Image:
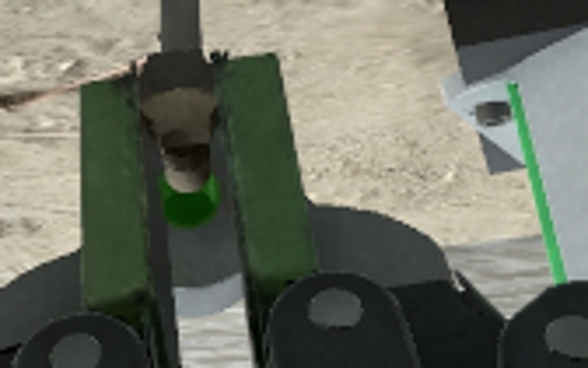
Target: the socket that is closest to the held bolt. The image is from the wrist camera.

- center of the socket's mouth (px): (187, 194)
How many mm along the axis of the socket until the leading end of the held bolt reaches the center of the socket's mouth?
Can't tell exactly from nearly end-on: about 12 to 33 mm. A look from the side would help.
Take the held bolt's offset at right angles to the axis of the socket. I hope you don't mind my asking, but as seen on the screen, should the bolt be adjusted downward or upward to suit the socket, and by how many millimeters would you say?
Upward, 2.3 mm
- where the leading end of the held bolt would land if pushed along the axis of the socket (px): (190, 211)
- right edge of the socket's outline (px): (217, 194)
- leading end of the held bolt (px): (188, 171)
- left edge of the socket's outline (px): (157, 195)
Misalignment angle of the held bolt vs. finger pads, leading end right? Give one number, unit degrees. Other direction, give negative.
-1
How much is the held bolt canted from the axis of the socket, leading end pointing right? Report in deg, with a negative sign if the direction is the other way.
2
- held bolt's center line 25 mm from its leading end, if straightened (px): (184, 118)
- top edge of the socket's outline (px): (187, 164)
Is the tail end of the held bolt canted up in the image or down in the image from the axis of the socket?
up
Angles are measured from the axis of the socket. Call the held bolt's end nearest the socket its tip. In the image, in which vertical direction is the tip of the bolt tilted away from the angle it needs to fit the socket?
Down
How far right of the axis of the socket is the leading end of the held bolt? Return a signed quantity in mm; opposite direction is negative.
0.4
